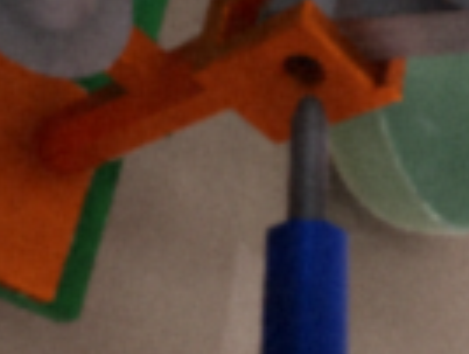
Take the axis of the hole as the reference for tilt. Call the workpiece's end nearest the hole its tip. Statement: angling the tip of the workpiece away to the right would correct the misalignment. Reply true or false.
true
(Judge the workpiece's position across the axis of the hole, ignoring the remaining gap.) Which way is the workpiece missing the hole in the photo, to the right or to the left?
It's missing it to the right.
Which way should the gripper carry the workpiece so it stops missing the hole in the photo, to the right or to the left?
It should carry it to the left.
